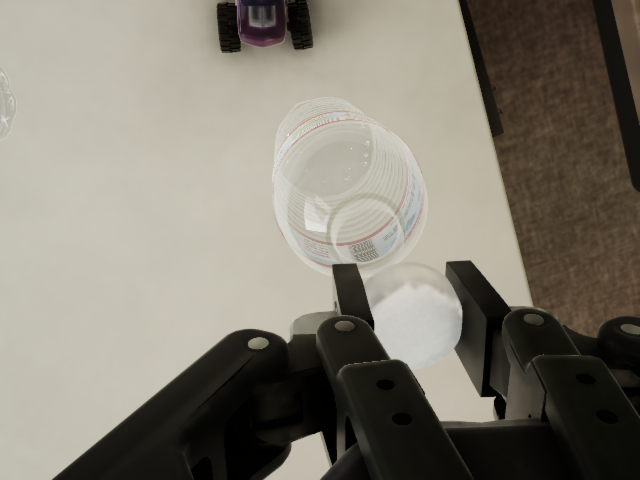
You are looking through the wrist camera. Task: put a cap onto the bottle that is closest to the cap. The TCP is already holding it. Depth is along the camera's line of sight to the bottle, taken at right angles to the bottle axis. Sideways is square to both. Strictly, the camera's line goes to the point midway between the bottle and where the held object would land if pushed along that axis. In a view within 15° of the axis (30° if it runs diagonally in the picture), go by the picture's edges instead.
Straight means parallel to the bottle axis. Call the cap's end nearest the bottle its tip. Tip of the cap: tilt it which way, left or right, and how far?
3° to the left

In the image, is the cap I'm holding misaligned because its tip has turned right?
Yes

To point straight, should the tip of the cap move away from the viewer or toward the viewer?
away

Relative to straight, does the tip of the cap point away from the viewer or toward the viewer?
toward

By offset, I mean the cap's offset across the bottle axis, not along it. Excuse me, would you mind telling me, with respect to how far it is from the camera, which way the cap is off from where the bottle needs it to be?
Too far from the camera
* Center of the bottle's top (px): (370, 242)
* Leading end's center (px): (404, 307)
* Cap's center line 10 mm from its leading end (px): (412, 326)
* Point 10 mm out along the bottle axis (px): (375, 252)
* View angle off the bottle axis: 21°
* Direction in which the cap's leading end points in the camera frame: [-0.06, -0.39, 0.92]
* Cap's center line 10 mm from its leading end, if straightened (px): (412, 323)
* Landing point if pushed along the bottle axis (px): (384, 265)
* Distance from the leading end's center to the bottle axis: 9.7 mm
